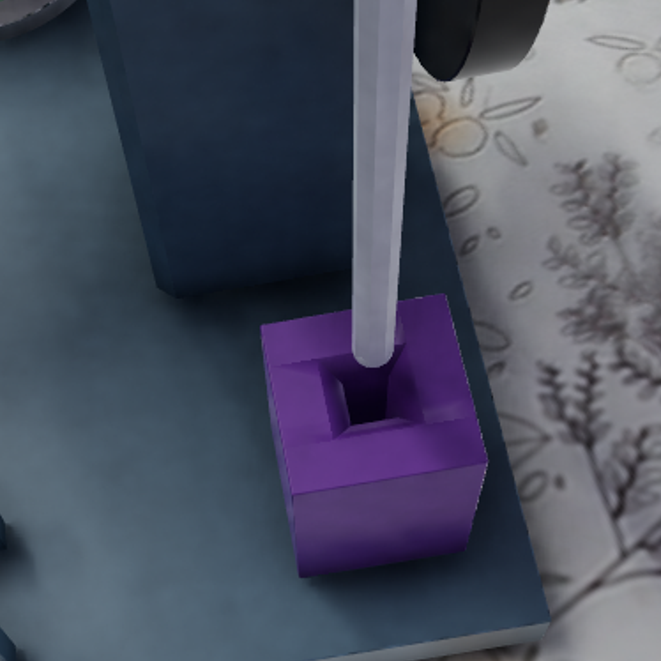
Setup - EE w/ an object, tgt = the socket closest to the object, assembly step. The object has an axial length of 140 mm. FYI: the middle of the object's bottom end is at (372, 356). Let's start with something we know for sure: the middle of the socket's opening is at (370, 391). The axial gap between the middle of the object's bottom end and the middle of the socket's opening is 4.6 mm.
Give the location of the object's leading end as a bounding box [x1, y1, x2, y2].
[354, 340, 390, 372]

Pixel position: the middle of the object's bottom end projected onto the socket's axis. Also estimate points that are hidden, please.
(371, 375)

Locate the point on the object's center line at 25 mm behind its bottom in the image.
(375, 258)

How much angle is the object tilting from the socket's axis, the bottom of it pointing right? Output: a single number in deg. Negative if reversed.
0

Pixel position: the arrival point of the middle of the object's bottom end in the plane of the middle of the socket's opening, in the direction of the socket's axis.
(371, 372)

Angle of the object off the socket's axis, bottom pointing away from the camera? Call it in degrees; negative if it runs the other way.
1

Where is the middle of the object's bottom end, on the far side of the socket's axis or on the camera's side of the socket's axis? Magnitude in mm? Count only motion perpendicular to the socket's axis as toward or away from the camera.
2.9 mm to the far side

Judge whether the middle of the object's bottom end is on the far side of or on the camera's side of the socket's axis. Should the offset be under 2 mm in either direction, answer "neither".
Far side

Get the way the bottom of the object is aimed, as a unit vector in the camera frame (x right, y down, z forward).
[0.12, 0.39, 0.91]

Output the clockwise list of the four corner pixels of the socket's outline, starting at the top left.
(321, 361), (403, 347), (420, 421), (336, 435)

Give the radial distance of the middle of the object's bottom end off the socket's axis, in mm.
2.9
